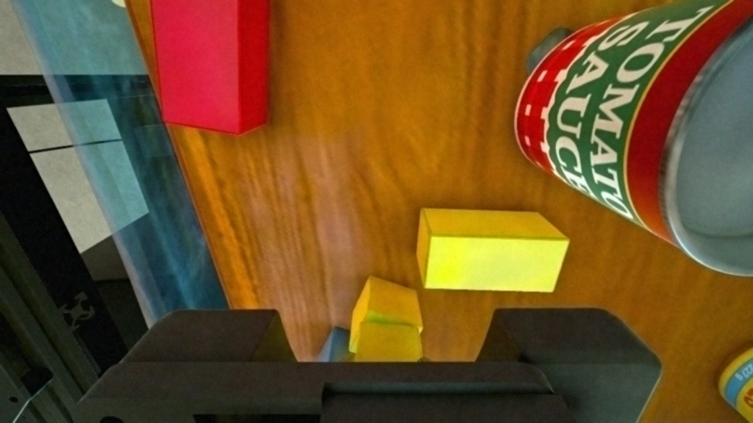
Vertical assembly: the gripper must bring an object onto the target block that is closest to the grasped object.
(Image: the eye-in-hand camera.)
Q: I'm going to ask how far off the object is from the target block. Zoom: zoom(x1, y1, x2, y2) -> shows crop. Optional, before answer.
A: zoom(310, 260, 450, 400)
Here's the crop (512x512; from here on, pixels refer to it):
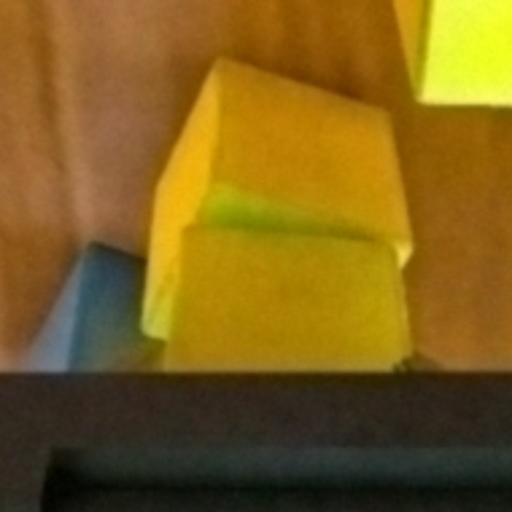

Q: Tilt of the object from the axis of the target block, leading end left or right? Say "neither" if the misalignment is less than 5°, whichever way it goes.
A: neither

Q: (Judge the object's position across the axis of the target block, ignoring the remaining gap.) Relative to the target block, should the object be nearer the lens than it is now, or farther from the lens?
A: Nearer

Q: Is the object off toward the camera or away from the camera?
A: away from the camera

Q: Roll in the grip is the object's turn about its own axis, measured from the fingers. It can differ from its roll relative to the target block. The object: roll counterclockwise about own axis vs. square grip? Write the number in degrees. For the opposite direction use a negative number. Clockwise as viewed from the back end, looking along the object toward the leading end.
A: -8

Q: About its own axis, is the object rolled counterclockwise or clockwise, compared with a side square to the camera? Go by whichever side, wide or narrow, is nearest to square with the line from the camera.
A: Clockwise

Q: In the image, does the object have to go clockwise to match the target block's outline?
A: Yes.

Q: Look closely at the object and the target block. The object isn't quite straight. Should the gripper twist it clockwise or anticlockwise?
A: clockwise
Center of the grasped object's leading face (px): [276, 313]
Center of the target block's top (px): [274, 292]
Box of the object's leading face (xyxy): [161, 219, 400, 399]
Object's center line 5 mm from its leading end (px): [277, 343]
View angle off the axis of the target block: 46°
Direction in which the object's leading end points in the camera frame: [0.02, -0.42, 0.91]
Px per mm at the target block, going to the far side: 5.4
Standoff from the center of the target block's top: 1.1 mm
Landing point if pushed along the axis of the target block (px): [276, 306]
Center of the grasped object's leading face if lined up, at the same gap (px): [275, 298]
